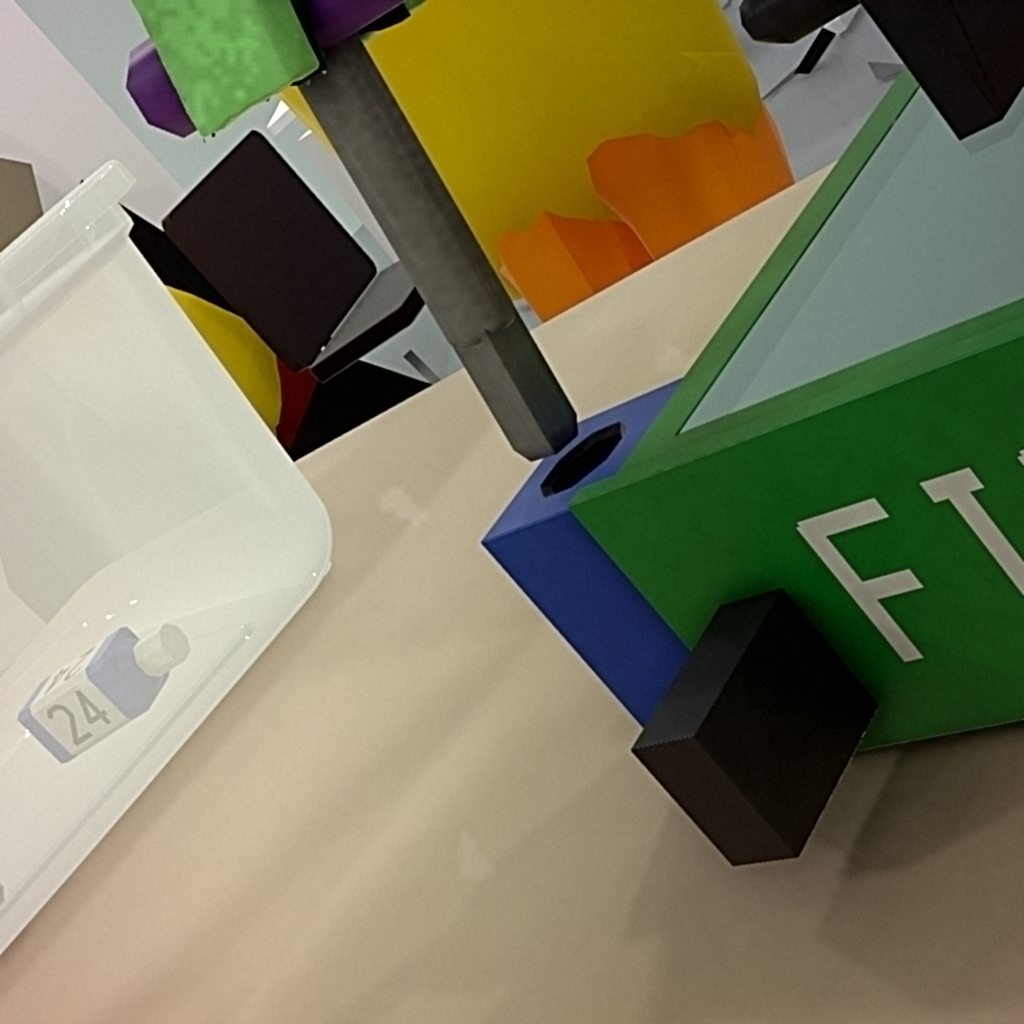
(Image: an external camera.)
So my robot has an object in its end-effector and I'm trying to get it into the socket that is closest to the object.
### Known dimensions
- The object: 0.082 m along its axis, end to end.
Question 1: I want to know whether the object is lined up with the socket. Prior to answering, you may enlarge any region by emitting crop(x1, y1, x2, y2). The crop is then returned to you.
crop(420, 270, 690, 540)
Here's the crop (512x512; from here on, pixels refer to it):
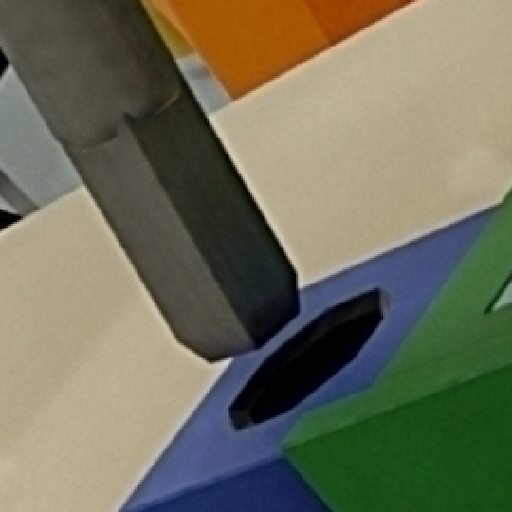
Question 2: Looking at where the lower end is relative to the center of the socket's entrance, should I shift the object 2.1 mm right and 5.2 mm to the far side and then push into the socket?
Not yet. That move goes the wrong way. Swing the object's top 10° left and 3° to the near side, pivoting on its lower end. Shift the object 2.1 mm right and 5.2 mm to the near side. Then push it straight in.
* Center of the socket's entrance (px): (308, 358)
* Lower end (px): (256, 339)
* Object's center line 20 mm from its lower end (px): (128, 121)
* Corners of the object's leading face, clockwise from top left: (201, 370), (251, 326), (310, 307), (260, 352)
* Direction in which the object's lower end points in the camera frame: [0.50, 0.84, 0.23]
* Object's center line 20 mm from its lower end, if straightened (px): (94, 148)
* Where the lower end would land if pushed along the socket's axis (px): (275, 362)
